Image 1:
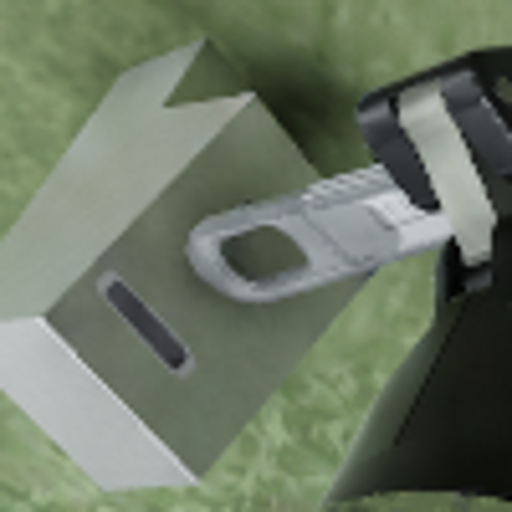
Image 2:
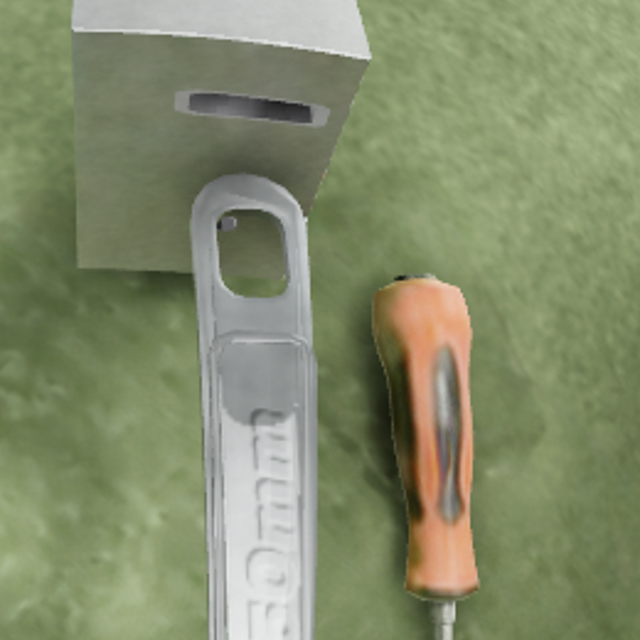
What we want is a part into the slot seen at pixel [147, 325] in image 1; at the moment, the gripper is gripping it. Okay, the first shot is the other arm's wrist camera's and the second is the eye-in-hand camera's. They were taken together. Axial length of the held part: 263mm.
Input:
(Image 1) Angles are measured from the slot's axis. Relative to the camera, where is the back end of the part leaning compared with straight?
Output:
Away from the camera
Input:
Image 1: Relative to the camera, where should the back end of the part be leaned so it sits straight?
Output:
Toward the camera
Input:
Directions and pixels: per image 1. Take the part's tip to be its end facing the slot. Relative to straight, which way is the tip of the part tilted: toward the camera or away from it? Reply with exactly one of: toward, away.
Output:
toward
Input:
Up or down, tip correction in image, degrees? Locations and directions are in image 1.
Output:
Up 8°
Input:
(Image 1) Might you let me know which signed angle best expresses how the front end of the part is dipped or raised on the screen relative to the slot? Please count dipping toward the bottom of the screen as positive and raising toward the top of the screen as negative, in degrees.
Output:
+8°
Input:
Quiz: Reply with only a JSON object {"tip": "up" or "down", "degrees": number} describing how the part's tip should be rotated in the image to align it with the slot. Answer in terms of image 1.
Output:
{"tip": "up", "degrees": 8}
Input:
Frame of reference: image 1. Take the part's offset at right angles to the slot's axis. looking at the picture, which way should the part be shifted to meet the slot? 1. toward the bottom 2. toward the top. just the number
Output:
1
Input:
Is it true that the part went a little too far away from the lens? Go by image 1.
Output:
Yes
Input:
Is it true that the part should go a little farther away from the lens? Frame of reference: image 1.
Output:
No
